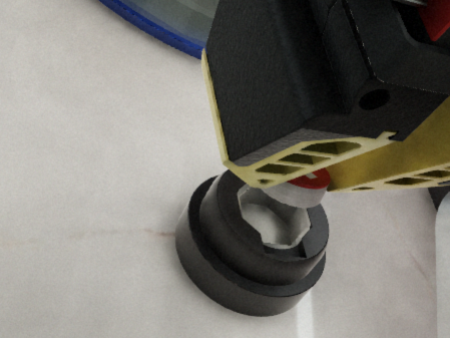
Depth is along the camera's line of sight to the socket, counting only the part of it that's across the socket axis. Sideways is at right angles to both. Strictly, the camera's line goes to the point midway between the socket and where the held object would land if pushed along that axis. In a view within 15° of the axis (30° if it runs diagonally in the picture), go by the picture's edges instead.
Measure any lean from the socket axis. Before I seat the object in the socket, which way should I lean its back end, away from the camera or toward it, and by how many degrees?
Toward the camera, by 11.9 degrees.

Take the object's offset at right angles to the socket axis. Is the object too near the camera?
Yes

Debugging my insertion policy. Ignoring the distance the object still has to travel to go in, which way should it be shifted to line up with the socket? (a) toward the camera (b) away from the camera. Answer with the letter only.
b

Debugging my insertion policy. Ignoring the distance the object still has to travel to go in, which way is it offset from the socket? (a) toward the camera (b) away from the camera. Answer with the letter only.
a

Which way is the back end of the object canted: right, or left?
It's canted left.

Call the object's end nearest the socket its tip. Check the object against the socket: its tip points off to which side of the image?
Right

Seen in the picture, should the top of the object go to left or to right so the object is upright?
right

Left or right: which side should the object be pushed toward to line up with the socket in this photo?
right

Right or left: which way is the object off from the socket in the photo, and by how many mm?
Left, 2 mm
